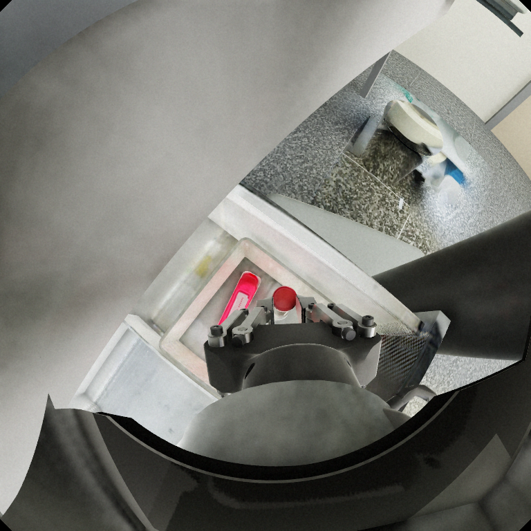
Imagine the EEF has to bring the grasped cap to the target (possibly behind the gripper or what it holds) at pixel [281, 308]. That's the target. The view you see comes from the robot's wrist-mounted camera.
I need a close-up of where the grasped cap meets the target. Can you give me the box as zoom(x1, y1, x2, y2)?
zoom(220, 260, 320, 360)
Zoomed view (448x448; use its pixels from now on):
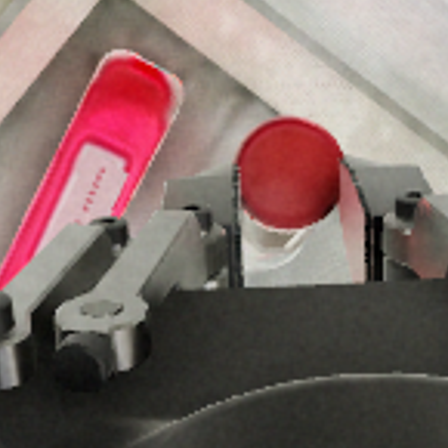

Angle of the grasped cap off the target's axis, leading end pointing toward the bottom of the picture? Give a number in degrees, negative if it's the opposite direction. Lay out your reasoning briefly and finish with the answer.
Leading end at [287, 178]
10 mm back along its center line: [288, 173]
If it were straight, that would be at [295, 174]
The difference has a component of 0.9 px toward the top of the picture
At about 5.01 px/mm, that's 0.9 / 5.01 = 0.2 mm
Its rear end leans asin(0.2 / 10) = 1° that way, so its leading end points toward the bottom of the picture
=> 1

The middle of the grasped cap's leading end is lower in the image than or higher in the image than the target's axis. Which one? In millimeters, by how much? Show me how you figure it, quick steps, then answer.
Leading end at [287, 178], target at [276, 216]
Gap along the axis ≈ 14.1 mm
Pushed straight on, it lands at [276, 182]
Its miss has a component of 33.7 px toward the top of the picture
Scale that way ≈ 4.54 px/mm
Offset = 33.7 / 4.54 = 7.4 mm
=> 7.4 mm higher

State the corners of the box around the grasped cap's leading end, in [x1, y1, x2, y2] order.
[232, 124, 341, 232]

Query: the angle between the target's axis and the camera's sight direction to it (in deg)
9

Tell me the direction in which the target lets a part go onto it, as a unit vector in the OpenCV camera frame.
[-0.09, 0.21, 0.97]
